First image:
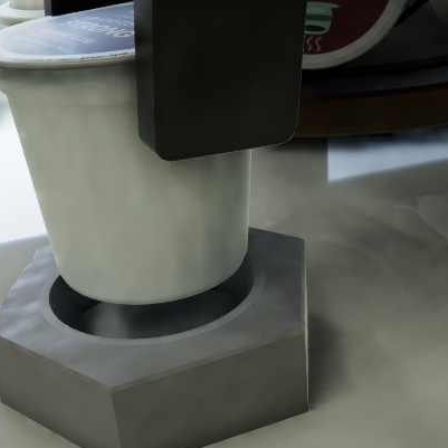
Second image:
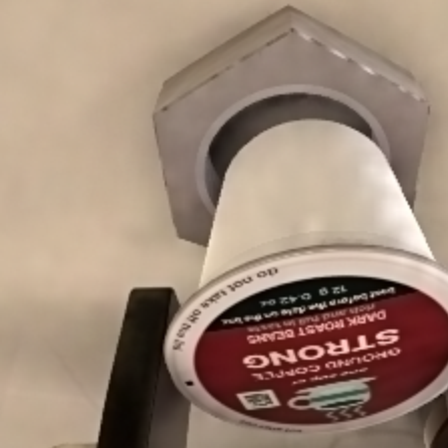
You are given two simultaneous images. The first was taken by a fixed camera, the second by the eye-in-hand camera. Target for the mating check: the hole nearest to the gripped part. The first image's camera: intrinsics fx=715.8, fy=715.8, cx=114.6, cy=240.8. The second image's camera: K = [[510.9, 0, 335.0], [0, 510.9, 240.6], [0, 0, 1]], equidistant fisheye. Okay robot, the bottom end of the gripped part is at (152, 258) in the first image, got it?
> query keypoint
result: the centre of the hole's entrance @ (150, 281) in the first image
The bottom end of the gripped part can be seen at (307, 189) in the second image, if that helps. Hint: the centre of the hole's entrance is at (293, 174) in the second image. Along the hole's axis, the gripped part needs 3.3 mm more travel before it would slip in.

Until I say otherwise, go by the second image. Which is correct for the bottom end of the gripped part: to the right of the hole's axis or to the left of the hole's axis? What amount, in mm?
Right, 2.5 mm
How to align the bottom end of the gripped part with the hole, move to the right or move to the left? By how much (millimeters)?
Left, 2.5 mm
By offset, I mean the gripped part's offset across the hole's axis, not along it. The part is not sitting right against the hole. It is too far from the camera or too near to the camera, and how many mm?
Too far from the camera, by 2.0 mm.
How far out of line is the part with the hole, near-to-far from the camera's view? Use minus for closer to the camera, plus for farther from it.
+2.0 mm
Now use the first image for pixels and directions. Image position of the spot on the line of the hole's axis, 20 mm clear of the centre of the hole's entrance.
(135, 184)
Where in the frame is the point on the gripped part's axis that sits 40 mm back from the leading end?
(125, 50)
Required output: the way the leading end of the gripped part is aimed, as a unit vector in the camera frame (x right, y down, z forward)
[0.13, 0.89, 0.44]
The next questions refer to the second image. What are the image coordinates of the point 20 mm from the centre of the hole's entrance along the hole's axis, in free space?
(301, 235)
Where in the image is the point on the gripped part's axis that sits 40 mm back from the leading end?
(325, 342)
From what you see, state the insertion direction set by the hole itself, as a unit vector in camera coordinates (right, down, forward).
[-0.13, -0.67, 0.73]
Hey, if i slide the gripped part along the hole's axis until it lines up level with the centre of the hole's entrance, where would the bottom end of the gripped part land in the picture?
(305, 180)
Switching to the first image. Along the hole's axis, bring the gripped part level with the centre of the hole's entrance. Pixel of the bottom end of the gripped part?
(154, 273)
